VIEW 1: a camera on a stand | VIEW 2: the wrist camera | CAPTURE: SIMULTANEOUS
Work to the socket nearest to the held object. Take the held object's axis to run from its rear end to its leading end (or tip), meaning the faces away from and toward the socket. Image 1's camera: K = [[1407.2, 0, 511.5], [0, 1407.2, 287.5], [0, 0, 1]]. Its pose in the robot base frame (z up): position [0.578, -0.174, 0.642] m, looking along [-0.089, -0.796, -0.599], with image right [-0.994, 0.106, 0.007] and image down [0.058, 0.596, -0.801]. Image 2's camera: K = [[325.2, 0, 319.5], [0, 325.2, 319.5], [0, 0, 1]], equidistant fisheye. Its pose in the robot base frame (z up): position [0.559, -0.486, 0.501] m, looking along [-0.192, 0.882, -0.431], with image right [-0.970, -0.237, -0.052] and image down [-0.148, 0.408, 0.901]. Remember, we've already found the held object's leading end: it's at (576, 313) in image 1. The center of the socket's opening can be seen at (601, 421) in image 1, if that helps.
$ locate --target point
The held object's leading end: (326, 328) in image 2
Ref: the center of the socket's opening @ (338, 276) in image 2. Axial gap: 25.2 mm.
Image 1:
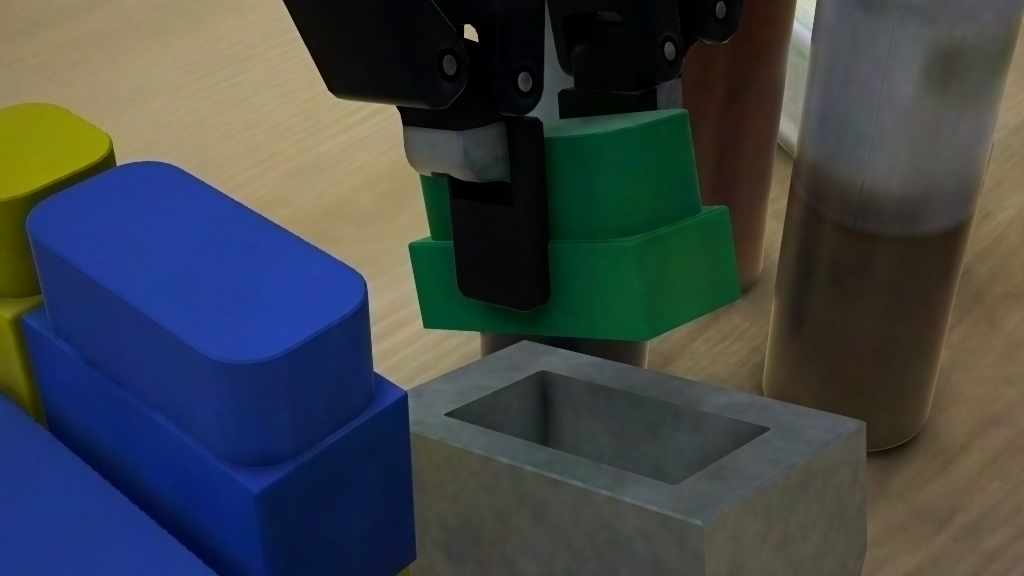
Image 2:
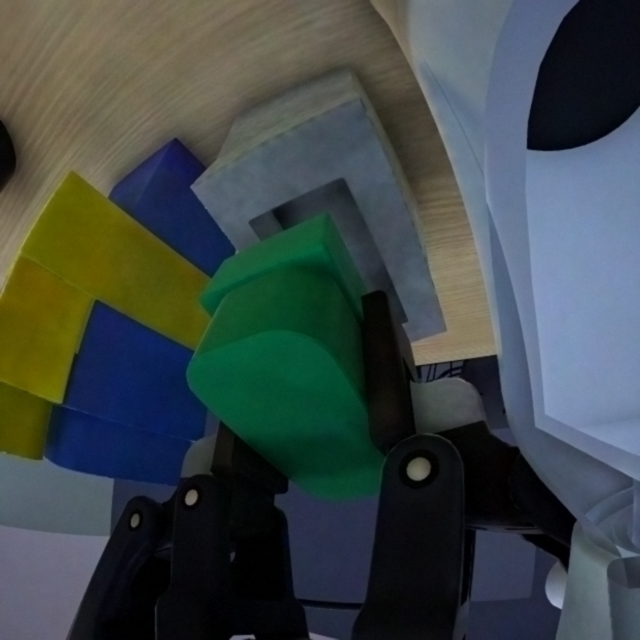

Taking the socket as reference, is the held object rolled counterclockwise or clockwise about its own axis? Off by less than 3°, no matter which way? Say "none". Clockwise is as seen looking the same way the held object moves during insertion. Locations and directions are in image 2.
none
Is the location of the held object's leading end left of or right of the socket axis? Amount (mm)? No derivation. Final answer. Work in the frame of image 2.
left, 4 mm
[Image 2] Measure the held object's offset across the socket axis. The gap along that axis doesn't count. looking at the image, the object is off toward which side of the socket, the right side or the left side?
the left side
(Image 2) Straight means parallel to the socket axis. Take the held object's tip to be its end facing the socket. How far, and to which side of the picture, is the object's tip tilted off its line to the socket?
3° to the right
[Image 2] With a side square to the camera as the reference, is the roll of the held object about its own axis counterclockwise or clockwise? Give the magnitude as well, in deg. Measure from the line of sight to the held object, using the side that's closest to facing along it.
counterclockwise, 29°
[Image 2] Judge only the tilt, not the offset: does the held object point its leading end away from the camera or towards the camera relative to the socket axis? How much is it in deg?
away, 7°
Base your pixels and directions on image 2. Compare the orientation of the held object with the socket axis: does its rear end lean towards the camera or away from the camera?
towards
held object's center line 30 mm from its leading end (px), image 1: (552, 171)
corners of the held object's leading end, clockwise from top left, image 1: (421, 328), (520, 291), (743, 297), (646, 341)
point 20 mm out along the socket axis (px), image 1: (595, 333)
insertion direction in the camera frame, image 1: [0.08, 0.95, 0.29]
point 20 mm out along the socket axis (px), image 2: (340, 316)
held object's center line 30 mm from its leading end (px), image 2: (319, 412)
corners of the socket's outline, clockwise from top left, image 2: (247, 221), (343, 176), (408, 321), (334, 345)
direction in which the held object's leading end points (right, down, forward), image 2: [0.07, -0.60, 0.80]
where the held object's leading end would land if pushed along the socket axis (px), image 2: (326, 276)
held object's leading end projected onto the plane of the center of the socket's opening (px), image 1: (584, 425)
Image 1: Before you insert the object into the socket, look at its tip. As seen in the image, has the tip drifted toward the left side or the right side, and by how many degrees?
The right side, 5 degrees
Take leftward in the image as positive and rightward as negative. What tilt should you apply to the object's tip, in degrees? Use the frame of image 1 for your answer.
5°
